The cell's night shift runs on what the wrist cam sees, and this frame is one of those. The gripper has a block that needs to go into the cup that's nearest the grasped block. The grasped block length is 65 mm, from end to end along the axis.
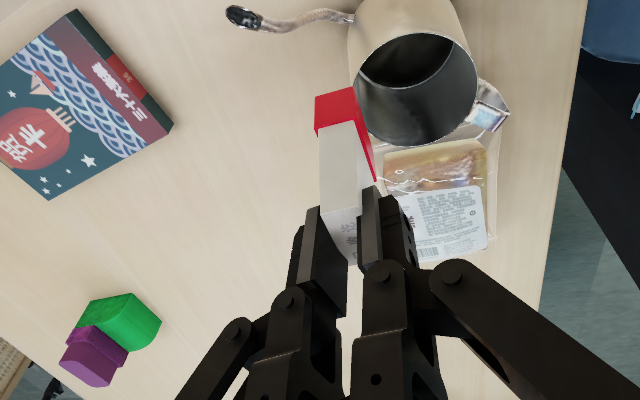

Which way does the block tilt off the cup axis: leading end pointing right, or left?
left
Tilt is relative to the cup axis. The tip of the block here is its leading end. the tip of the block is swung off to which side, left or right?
left
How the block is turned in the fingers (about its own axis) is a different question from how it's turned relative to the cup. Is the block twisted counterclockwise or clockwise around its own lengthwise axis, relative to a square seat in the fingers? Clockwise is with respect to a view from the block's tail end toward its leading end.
clockwise
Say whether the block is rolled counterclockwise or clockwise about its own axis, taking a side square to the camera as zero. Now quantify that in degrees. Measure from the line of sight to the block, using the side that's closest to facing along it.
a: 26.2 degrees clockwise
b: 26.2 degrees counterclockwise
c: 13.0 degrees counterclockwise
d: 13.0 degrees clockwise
c
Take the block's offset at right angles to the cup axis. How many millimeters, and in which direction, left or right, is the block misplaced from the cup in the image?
34 mm, left
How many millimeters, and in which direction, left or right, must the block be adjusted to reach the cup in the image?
34 mm, right
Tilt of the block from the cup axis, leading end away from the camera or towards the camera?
towards
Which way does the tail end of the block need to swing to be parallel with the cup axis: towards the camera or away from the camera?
towards
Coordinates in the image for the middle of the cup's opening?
(413, 94)
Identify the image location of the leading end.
(345, 125)
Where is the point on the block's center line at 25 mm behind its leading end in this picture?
(347, 162)
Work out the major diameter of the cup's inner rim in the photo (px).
127
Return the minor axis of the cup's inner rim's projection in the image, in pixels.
109
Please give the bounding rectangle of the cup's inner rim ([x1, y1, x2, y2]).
[352, 34, 476, 145]
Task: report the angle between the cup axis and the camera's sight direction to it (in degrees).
27.3
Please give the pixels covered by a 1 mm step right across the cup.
2.0
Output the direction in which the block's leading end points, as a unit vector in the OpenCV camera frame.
[0.00, -0.74, 0.67]
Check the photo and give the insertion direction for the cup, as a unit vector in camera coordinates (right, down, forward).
[0.07, -0.65, 0.76]
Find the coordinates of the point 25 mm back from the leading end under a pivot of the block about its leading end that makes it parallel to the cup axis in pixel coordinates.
(343, 156)
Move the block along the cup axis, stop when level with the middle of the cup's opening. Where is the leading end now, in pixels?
(347, 95)
